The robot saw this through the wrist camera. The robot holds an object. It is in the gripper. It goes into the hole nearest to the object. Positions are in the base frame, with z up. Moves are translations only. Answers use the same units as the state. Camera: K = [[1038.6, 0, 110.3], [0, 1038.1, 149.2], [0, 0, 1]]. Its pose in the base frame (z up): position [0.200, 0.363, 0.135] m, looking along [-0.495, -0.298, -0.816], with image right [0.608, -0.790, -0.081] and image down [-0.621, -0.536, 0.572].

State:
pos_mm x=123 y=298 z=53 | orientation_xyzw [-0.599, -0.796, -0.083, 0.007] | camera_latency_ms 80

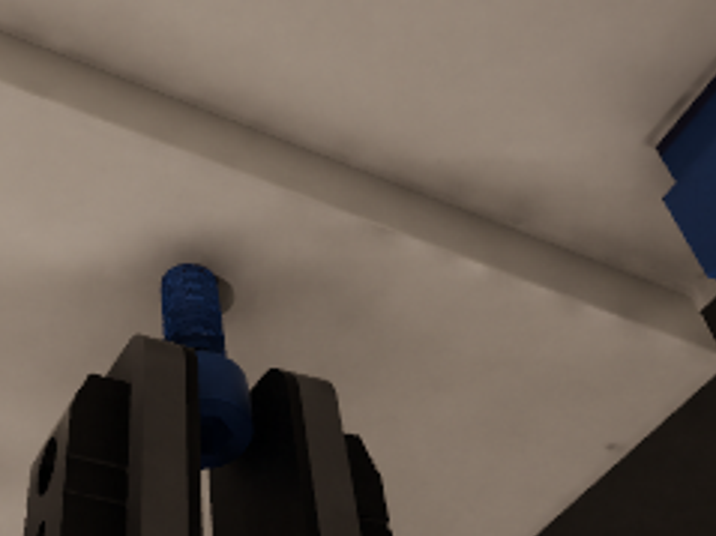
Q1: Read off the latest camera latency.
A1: 80 ms

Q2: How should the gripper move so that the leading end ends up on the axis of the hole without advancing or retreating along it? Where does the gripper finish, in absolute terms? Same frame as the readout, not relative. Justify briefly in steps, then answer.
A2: Now at x=123 y=298 z=53
Move by x=-3 y=-5 z=0
x: 123 - 3 = 120
y: 298 - 5 = 293
z: 53 + 0 = 53
Answer: x=120 y=293 z=53

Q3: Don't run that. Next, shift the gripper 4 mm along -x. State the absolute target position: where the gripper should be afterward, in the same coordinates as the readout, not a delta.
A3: x=119 y=298 z=53
